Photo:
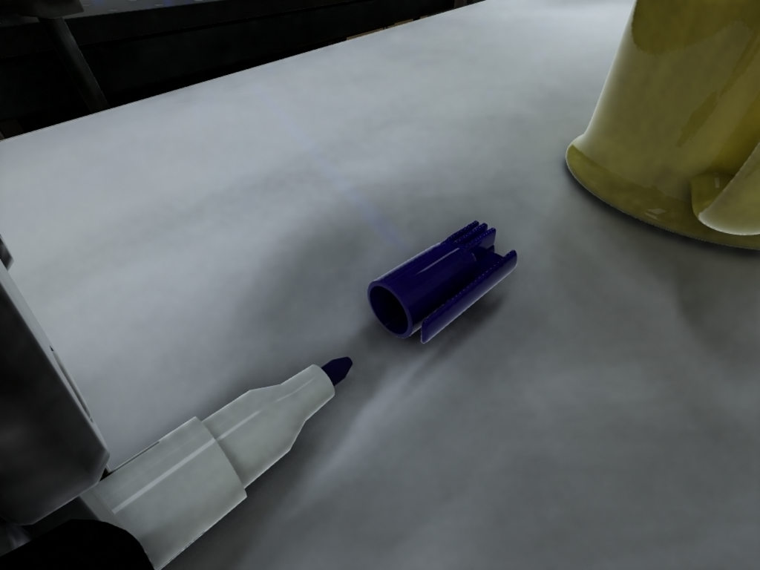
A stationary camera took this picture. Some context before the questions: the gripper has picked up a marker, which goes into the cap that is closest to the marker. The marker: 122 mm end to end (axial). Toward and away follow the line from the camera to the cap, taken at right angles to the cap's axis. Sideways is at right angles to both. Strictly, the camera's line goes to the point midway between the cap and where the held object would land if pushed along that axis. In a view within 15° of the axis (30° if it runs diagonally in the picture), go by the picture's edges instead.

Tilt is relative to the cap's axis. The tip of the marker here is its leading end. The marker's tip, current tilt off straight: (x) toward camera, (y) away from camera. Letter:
y
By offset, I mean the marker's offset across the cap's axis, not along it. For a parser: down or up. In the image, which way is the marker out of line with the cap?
down
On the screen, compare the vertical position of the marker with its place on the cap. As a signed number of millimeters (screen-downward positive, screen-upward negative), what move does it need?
-4.2 mm
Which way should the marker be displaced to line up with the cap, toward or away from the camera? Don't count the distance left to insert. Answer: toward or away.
away
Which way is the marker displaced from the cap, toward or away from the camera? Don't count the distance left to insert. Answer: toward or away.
toward
